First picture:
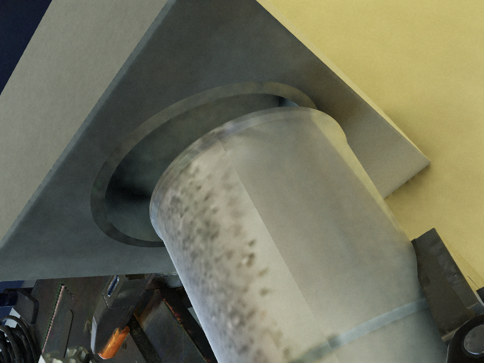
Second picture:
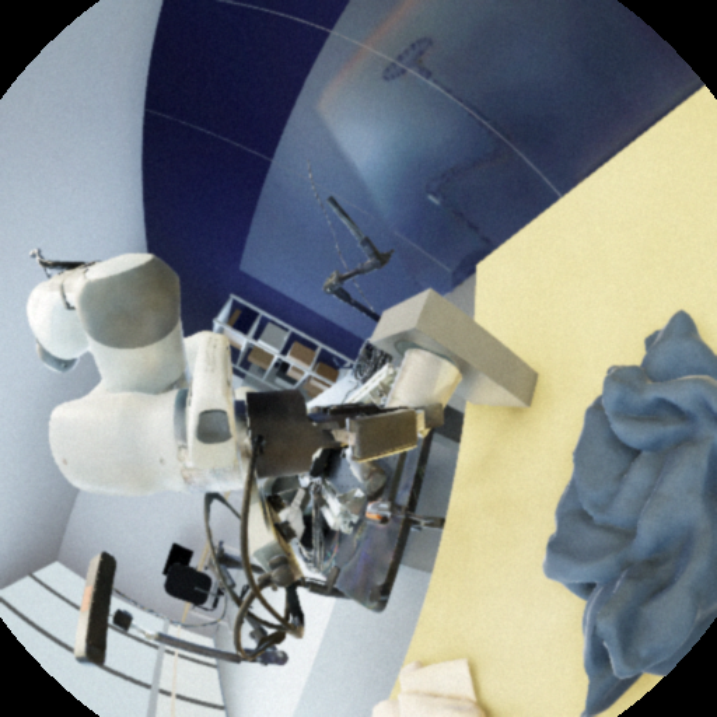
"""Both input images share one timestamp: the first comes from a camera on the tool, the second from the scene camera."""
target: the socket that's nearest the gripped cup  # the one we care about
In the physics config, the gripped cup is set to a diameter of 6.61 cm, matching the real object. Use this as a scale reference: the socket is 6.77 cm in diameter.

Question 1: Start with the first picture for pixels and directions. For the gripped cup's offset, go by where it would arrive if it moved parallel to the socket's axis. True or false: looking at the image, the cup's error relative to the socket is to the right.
True
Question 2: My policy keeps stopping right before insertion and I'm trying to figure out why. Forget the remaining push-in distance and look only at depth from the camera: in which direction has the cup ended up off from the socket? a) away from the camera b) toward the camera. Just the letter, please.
a
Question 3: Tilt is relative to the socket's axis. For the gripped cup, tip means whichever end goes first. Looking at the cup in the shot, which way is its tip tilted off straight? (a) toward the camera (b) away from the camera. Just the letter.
b
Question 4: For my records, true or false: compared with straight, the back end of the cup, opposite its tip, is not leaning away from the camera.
True
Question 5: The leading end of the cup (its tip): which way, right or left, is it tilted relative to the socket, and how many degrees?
Right, 2°
